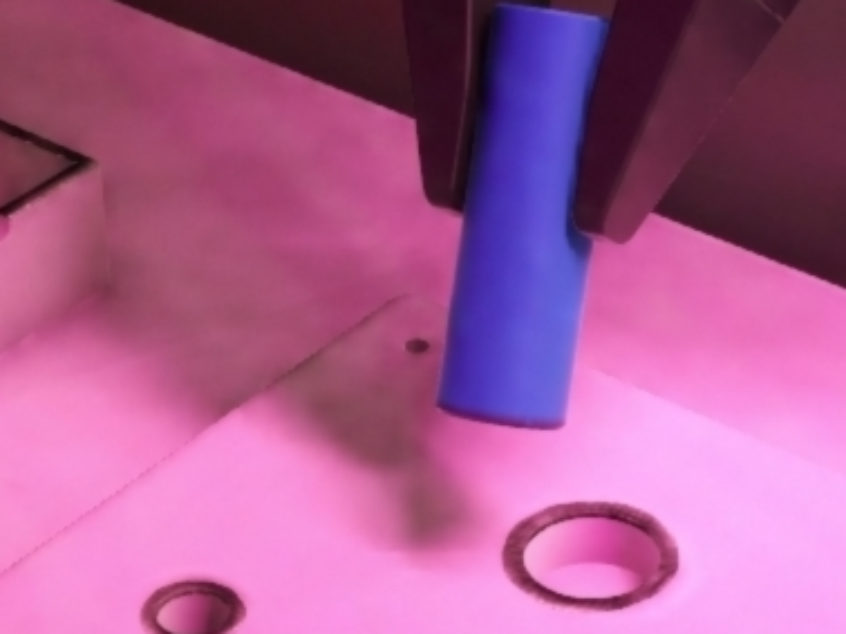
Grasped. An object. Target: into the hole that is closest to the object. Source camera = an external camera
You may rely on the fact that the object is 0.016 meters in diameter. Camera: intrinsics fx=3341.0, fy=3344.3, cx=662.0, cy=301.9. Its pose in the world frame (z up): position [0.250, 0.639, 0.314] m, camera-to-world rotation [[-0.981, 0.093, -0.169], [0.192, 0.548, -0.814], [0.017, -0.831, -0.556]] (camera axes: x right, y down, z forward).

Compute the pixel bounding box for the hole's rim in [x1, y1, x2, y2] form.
[523, 513, 660, 598]
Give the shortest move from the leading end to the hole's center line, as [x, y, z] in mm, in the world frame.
[-11.1, 1.9, 0.0]
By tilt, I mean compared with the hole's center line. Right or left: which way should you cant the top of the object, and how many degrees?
Left, 9 degrees
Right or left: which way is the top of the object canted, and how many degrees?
Right, 9 degrees
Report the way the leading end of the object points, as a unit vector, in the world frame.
[0.23, 0.47, -0.85]
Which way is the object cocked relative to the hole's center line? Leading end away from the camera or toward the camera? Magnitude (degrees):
toward, 30°
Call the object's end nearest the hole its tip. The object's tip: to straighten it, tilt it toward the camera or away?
Away, by 30°.
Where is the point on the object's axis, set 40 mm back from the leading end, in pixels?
[548, 90]
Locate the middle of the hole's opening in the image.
[591, 555]
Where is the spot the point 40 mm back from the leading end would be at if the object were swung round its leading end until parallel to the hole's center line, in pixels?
[496, 134]
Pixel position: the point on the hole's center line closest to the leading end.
[592, 419]
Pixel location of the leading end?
[499, 419]
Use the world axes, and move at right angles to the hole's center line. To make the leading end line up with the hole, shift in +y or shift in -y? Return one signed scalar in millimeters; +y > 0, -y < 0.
+1.9
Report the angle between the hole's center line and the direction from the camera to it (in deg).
52°
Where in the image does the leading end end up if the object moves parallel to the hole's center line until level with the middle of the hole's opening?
[501, 555]
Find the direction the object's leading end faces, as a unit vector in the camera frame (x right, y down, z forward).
[-0.15, 0.99, 0.06]
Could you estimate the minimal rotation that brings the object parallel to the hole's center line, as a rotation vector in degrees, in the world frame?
[-28, 14, 0]
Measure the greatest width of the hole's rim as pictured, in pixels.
138 px
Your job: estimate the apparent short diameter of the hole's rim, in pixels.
85 px
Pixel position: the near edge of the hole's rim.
[592, 598]
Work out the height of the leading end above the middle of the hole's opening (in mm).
20.8 mm
